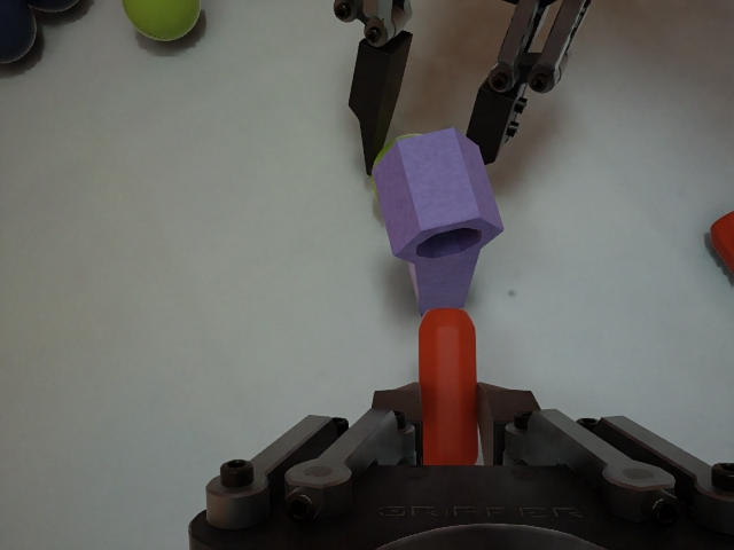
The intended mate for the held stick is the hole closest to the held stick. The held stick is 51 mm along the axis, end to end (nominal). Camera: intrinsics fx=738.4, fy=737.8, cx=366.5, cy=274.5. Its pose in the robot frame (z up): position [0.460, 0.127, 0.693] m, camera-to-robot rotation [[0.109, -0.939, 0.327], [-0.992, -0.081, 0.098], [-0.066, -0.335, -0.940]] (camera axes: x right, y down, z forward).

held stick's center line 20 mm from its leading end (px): (447, 374)
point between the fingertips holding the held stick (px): (447, 391)
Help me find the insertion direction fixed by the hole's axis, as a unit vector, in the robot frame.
[0.95, 0.32, 0.00]
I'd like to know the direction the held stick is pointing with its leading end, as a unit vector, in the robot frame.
[0.99, 0.09, 0.14]
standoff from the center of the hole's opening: 16.7 mm
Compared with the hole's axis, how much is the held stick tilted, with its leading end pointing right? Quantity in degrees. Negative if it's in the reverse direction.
14.0
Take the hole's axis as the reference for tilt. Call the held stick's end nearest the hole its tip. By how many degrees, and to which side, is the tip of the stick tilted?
14.0° to the right
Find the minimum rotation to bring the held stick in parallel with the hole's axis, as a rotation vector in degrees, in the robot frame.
[-3, 8, 13]
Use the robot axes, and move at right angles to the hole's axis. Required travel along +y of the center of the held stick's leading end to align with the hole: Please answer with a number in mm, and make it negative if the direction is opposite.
-4.4
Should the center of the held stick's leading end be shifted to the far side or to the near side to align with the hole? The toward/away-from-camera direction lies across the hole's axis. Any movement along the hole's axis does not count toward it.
near side
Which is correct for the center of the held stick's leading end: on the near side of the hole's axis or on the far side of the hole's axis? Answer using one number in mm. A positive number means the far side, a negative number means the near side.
12.7
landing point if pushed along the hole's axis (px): (433, 262)
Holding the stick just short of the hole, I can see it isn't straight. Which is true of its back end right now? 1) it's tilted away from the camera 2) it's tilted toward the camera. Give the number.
1
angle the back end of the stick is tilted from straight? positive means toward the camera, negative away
-6.7°
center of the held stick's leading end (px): (446, 310)
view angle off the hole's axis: 69.2°
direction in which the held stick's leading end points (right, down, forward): [0.01, -0.98, 0.20]
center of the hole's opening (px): (448, 243)
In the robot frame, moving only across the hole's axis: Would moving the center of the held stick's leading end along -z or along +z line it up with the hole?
+z
